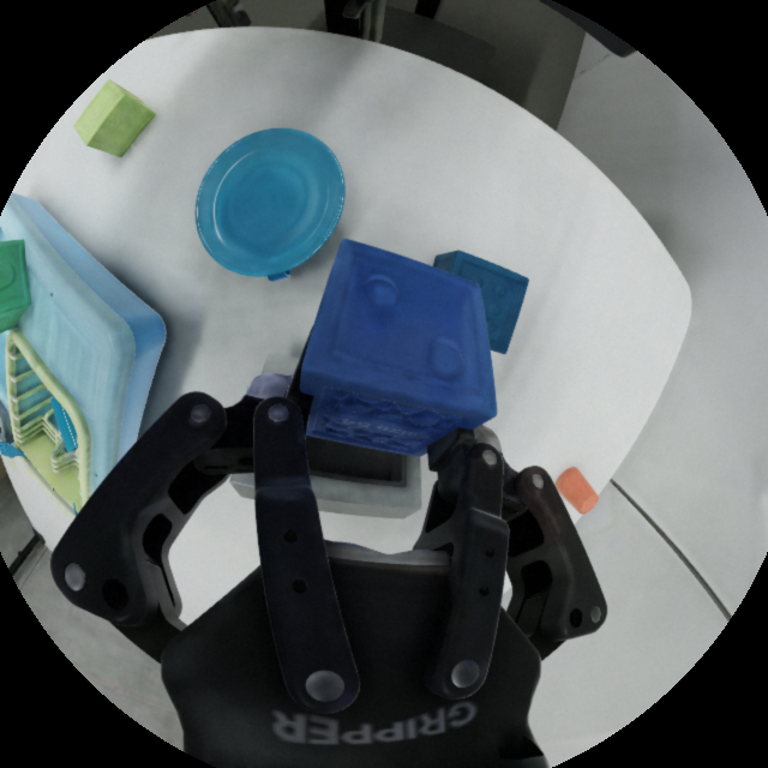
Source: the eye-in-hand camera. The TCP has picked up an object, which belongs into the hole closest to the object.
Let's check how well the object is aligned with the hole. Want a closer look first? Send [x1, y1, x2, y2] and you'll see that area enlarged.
[160, 160, 540, 540]
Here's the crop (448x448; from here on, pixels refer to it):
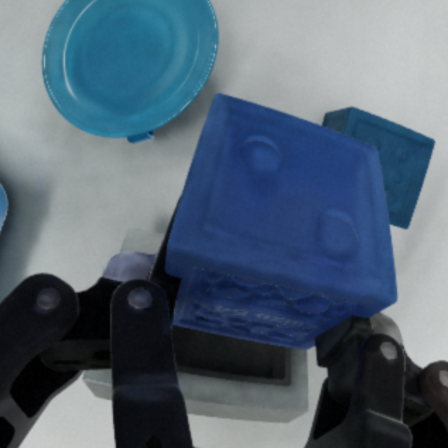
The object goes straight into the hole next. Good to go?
No. Swing the object's tail end 6° to the left and 8° further from the camera, pivoting on its leading end. Shift the object 0.9 mm to the right and 0.7 mm further from the camera. Then guide it straight in.
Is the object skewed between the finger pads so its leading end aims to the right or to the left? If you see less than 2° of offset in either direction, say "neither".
neither
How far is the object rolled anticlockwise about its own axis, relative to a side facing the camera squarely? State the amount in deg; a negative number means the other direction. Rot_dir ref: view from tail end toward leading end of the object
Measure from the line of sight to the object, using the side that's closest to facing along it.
22
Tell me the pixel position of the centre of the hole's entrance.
(229, 318)
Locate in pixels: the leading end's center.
(245, 270)
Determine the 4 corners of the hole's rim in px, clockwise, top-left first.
(182, 262), (284, 279), (284, 379), (163, 364)
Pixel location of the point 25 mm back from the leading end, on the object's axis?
(265, 236)
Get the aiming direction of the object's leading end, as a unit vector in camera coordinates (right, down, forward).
[-0.31, 0.43, 0.85]
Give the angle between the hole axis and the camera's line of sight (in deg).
29
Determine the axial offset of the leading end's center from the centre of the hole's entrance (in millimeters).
40.4
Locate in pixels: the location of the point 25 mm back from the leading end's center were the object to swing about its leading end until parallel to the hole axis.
(261, 225)
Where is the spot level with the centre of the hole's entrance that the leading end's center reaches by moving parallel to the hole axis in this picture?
(227, 318)
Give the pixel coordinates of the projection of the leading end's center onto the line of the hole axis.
(248, 269)
